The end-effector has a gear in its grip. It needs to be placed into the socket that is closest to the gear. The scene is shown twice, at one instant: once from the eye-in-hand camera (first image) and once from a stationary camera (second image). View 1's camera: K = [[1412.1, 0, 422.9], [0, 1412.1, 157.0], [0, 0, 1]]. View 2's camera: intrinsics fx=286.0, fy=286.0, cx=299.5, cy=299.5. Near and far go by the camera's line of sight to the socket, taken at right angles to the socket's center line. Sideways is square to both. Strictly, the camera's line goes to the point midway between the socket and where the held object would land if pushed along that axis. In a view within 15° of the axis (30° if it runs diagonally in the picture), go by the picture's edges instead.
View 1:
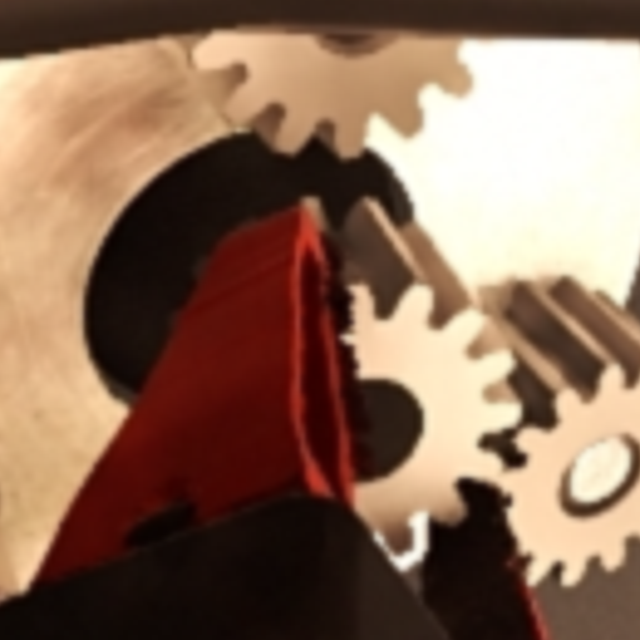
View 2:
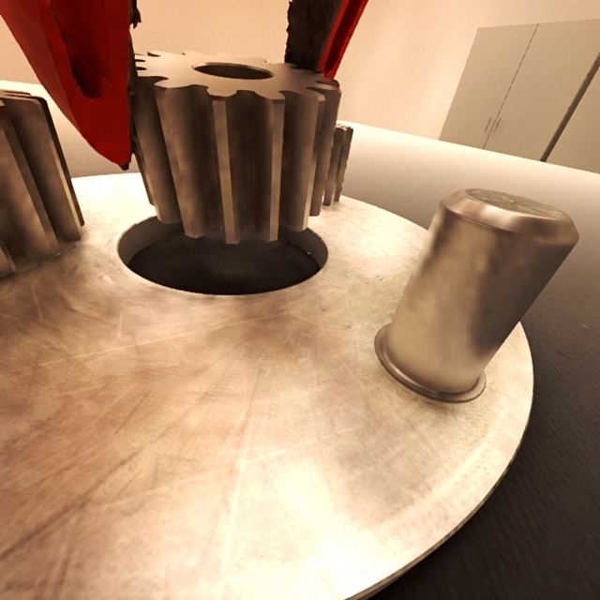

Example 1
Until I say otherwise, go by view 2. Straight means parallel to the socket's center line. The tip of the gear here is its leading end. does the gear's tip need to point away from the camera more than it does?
no
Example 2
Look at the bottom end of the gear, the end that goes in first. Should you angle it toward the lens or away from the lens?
toward
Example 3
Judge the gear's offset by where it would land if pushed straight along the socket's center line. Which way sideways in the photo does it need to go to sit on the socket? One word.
left
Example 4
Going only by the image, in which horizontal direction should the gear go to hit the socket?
Leftward
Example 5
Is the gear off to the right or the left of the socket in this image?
The right
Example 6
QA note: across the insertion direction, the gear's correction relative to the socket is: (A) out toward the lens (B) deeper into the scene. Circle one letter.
A
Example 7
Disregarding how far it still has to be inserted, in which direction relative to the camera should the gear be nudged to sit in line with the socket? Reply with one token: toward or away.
toward
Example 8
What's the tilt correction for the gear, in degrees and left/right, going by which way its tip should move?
3° left
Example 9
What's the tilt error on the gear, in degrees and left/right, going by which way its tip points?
3° right
